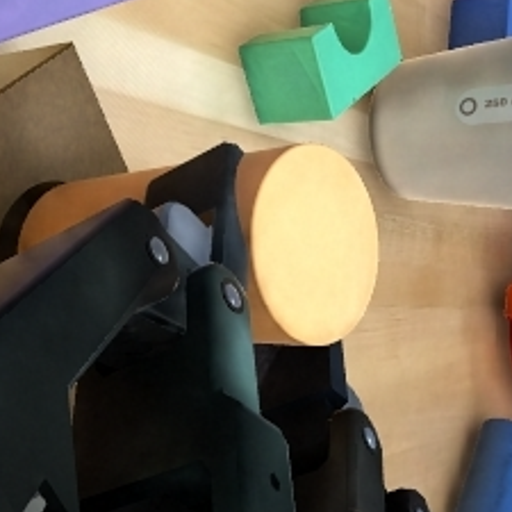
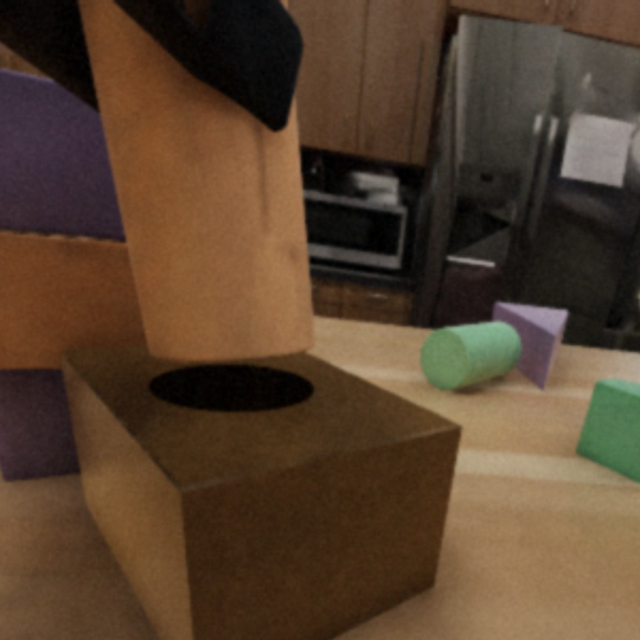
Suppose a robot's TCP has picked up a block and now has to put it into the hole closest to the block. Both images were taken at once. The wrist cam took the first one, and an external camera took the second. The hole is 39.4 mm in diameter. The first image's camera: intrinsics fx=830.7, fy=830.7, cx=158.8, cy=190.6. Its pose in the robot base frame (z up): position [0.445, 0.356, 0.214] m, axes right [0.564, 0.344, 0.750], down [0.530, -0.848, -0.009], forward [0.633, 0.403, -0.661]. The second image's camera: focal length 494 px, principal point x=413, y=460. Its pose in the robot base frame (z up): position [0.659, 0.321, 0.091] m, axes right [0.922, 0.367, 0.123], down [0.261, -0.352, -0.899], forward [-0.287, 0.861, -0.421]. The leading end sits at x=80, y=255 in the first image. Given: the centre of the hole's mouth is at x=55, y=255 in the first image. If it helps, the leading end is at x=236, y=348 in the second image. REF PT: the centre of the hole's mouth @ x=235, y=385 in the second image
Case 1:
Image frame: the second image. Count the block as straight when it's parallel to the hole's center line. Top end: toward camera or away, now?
away
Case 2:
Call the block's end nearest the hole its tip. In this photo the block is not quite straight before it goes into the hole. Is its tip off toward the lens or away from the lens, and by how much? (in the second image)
Toward the lens, 6°
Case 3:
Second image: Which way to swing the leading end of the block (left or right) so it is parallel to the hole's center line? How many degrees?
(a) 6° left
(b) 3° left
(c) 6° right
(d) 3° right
a
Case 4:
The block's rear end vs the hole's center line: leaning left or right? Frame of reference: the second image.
Left
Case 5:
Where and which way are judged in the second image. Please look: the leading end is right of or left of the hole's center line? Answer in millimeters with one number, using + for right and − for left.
0.5
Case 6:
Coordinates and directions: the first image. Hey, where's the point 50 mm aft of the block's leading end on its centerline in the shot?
x=222, y=248
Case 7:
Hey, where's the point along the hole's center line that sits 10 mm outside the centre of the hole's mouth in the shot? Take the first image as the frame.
x=81, y=256
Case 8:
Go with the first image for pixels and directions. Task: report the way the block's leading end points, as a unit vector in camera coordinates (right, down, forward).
[-0.66, 0.09, 0.74]
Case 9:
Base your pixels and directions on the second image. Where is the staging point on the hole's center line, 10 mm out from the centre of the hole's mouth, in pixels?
x=234, y=346
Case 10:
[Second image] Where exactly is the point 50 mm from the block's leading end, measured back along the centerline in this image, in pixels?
x=203, y=107
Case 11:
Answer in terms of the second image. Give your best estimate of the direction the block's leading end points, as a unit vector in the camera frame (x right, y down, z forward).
[0.01, 0.93, 0.37]
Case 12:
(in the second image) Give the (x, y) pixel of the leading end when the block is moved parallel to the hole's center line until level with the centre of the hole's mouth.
x=237, y=385
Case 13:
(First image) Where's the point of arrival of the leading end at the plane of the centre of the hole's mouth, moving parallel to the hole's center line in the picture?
x=56, y=254
